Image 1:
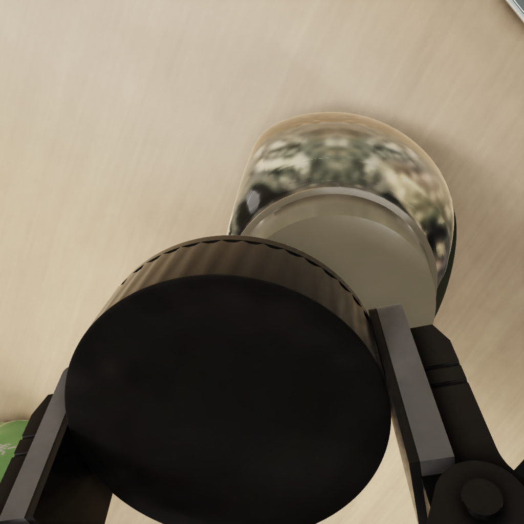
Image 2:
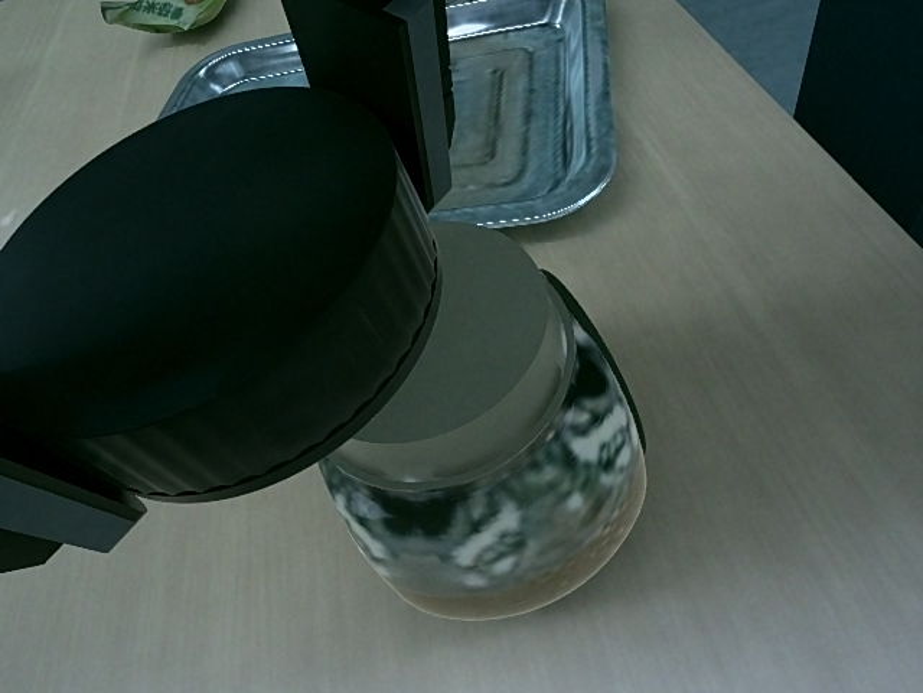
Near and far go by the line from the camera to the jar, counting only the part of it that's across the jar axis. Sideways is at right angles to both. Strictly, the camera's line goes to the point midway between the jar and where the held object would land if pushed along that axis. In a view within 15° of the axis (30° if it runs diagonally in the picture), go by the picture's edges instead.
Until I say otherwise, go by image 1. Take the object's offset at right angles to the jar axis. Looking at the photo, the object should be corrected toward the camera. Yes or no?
Yes

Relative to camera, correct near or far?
Near

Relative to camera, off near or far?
Far

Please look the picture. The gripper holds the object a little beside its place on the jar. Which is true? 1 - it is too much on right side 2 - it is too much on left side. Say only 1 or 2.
2
